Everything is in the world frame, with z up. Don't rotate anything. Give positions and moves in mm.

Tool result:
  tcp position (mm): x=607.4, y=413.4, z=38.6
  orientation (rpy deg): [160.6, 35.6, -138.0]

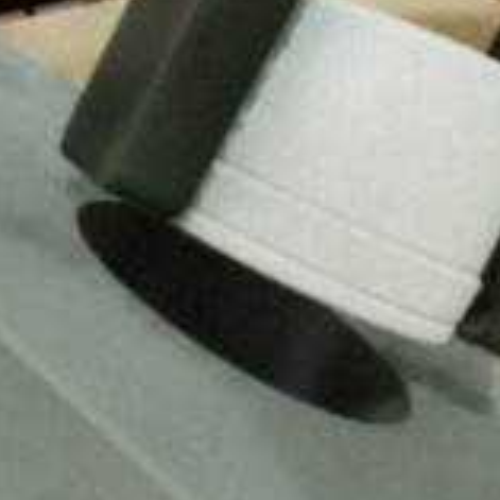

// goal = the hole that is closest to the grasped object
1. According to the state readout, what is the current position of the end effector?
x=607.4, y=413.4, z=38.6
